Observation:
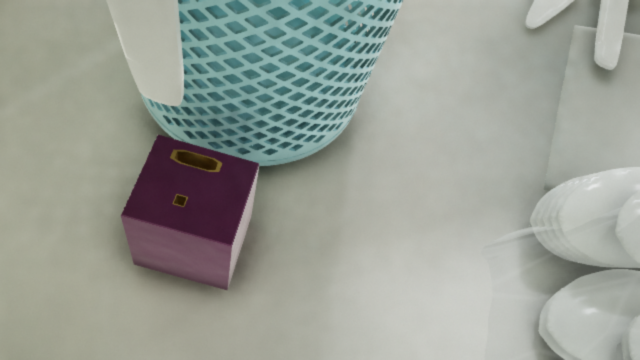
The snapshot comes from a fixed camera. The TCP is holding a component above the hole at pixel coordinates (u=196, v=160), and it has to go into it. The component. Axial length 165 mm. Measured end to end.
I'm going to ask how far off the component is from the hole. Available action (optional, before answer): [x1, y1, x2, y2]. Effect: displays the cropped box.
[10, 0, 330, 320]
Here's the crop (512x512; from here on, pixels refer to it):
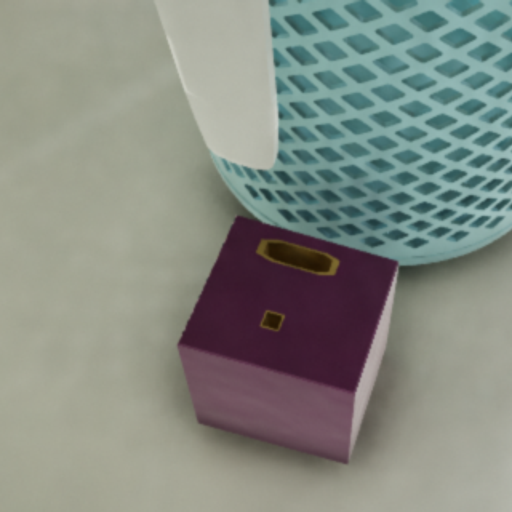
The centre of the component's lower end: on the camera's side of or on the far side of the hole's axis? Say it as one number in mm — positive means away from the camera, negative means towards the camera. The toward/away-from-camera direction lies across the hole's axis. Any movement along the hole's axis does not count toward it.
-3.8
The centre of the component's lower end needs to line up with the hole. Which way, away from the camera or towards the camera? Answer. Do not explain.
away
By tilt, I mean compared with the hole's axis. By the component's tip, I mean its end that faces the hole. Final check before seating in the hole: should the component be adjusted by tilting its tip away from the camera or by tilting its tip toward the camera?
It should be adjusted by tilting its tip 10° toward the camera.
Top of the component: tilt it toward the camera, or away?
Away
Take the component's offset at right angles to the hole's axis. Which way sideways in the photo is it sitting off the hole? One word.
left
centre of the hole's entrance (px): (298, 256)
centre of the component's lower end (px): (244, 160)
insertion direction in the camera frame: [-0.17, 0.49, 0.85]
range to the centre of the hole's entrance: 16.6 cm
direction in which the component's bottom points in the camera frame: [-0.14, 0.33, 0.93]
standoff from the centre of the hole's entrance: 32.7 mm
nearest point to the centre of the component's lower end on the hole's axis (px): (295, 137)
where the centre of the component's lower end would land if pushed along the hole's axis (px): (256, 278)
